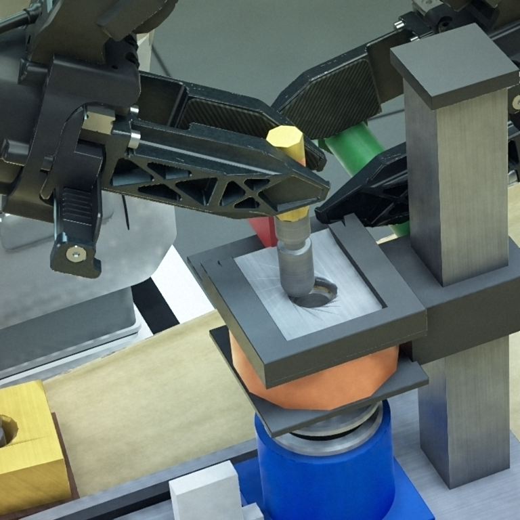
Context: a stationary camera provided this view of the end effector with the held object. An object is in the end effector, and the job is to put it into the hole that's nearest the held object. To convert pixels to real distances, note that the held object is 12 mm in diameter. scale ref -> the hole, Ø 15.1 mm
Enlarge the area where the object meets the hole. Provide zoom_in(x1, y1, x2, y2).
zoom_in(240, 180, 380, 320)
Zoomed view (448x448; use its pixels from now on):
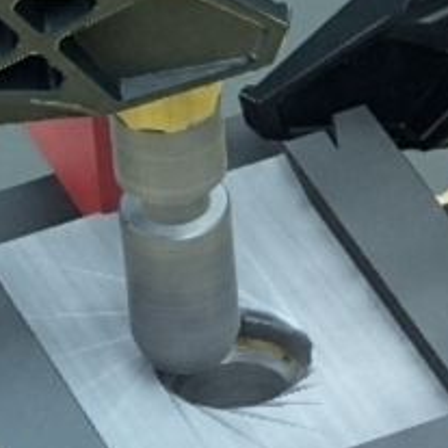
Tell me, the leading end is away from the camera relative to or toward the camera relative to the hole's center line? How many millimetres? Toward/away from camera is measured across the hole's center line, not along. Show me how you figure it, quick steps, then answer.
Leading end at (187, 345), hole at (231, 356)
Gap along the axis ≈ 0.9 mm
Pushed straight in, it lands at (187, 351)
Its miss has a component of 9.2 px away from the camera
Scale that way ≈ 5.94 px/mm
Offset = 9.2 / 5.94 = 1.5 mm
=> 1.5 mm away
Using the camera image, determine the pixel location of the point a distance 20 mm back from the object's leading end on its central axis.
(174, 204)
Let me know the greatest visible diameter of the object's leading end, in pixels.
101
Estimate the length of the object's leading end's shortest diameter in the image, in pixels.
66
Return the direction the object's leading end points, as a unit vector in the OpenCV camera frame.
[0.08, 0.76, 0.64]
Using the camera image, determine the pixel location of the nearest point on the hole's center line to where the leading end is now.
(231, 350)
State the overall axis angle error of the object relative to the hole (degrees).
1
